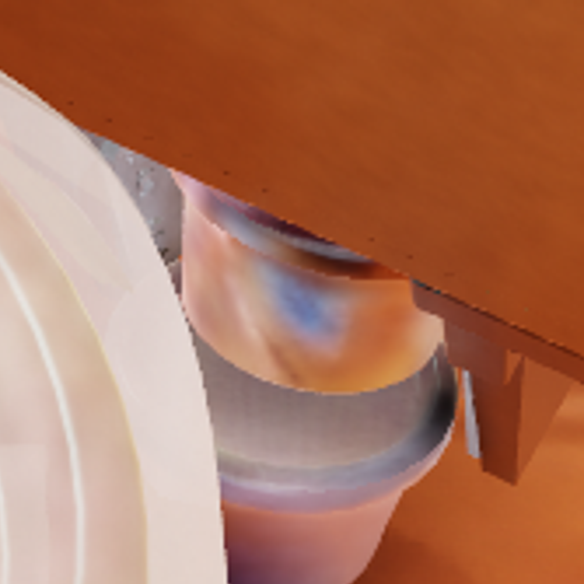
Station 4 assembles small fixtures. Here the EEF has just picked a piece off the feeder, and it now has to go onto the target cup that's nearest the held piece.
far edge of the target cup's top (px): [308, 247]
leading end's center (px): [309, 316]

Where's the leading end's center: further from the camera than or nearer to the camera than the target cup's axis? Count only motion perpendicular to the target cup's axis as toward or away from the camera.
further

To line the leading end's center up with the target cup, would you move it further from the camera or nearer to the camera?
nearer

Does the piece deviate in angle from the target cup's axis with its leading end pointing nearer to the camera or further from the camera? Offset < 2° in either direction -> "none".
nearer
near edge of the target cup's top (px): [257, 480]
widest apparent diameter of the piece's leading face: 264 px
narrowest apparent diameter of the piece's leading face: 157 px
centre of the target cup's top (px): [283, 360]
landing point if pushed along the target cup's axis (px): [304, 340]
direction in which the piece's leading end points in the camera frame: [-0.23, 0.79, 0.56]
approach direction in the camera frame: [-0.21, 0.75, 0.62]
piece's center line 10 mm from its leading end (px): [325, 247]
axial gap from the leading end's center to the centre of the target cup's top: 4 mm
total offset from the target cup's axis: 5 mm
